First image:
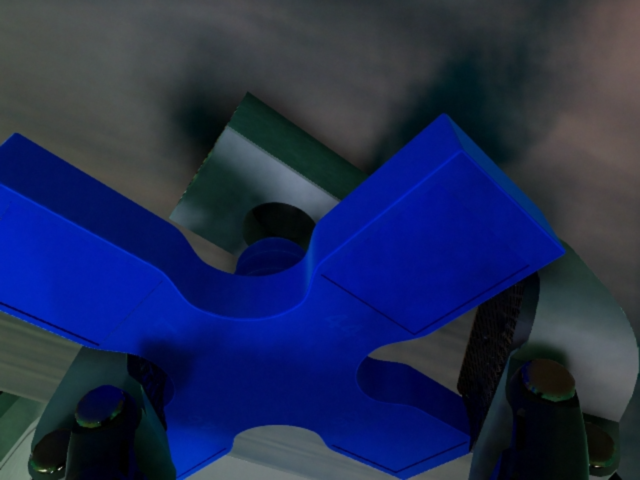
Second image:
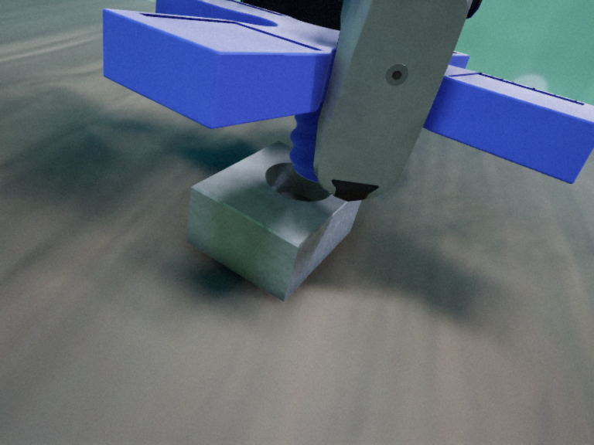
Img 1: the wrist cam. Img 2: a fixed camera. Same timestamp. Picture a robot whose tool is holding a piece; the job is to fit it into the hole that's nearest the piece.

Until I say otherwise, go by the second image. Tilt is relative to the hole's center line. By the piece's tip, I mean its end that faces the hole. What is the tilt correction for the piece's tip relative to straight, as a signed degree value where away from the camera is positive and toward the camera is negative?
+7°
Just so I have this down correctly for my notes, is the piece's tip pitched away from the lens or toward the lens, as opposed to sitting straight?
Toward
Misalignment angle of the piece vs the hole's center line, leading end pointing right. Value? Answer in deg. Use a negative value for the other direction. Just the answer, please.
1
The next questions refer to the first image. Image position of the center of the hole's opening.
(280, 234)
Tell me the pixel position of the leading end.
(276, 257)
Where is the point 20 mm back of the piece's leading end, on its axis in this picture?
(271, 310)
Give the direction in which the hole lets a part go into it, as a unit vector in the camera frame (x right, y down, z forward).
[0.12, -0.64, 0.76]
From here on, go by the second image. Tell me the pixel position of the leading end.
(318, 172)
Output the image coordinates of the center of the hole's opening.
(299, 180)
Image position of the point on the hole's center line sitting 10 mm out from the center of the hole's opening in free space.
(306, 154)
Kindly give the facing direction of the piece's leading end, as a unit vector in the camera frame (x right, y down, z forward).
[-0.20, 0.85, 0.48]
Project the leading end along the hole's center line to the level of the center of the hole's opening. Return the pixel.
(315, 184)
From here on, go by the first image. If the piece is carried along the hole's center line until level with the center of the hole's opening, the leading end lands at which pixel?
(279, 247)
